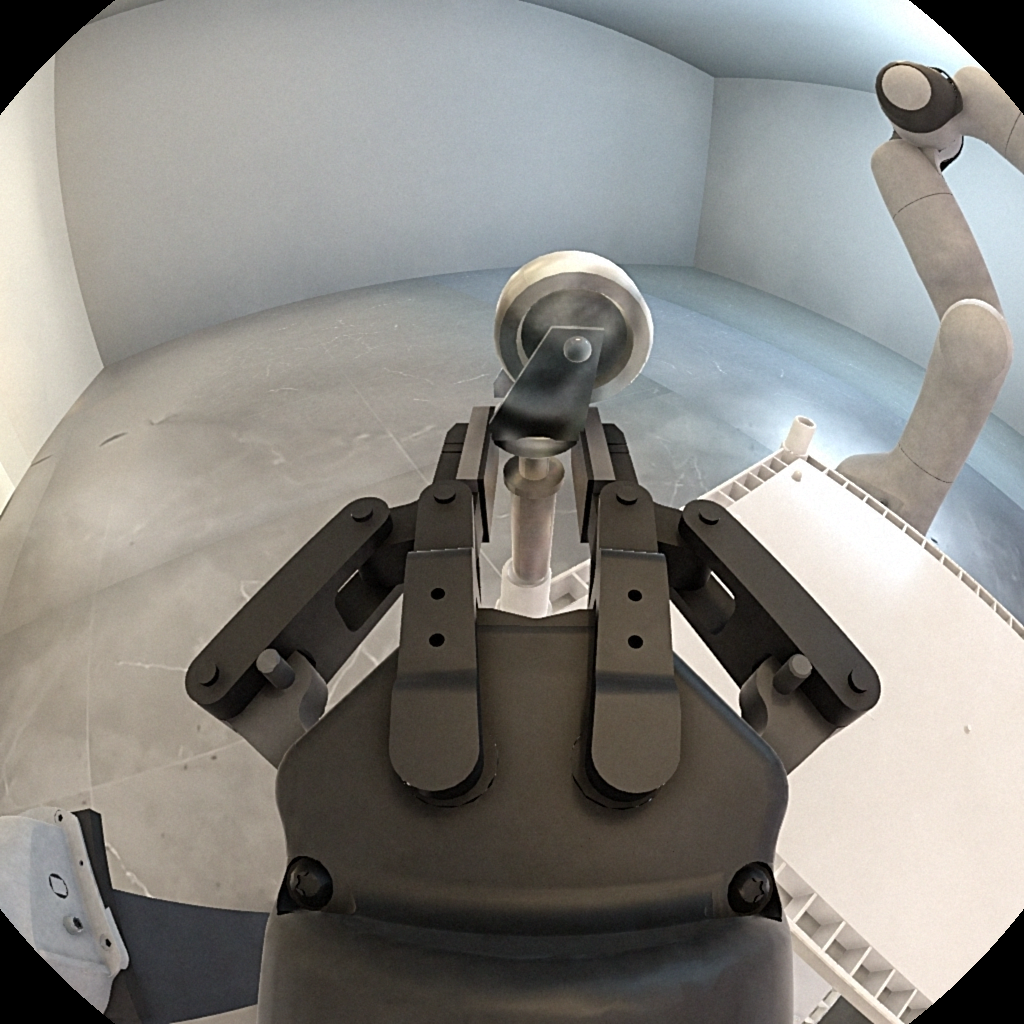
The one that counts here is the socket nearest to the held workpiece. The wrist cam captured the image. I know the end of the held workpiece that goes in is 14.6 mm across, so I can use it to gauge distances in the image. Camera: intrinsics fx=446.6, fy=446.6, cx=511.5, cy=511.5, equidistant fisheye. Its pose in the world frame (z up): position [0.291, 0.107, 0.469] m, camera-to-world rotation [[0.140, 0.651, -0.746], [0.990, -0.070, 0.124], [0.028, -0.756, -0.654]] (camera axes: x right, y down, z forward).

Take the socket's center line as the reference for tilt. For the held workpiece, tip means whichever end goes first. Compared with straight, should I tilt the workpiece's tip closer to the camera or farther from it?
Closer to the camera.

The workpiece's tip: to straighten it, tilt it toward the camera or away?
Toward, by 7°.

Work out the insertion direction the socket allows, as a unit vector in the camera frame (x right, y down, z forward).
[-0.03, 0.76, 0.65]

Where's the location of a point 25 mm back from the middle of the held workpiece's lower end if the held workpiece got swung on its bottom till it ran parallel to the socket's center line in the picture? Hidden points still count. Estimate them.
(535, 523)

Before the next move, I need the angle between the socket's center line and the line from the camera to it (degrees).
42

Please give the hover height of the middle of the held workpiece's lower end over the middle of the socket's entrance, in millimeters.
2.4

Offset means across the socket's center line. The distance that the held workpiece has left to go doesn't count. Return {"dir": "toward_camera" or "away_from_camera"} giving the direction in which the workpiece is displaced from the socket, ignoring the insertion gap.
{"dir": "toward_camera"}

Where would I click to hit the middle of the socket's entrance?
(526, 570)

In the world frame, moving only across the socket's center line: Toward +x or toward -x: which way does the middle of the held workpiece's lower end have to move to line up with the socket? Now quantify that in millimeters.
2.0 mm -x

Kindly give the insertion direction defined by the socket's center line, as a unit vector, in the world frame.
[0.00, 0.00, -1.00]

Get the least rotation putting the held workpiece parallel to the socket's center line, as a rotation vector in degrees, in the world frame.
[-2, -7, 0]

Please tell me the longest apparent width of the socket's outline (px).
38

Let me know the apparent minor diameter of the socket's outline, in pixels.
28

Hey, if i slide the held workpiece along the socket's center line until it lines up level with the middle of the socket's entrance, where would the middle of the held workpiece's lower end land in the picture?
(530, 573)

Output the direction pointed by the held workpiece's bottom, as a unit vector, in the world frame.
[-0.12, 0.04, -0.99]

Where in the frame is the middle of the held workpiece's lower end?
(530, 569)

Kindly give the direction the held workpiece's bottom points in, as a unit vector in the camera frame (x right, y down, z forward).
[0.00, 0.67, 0.74]

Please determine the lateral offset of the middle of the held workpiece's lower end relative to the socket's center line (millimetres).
2.3

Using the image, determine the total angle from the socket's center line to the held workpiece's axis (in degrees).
7
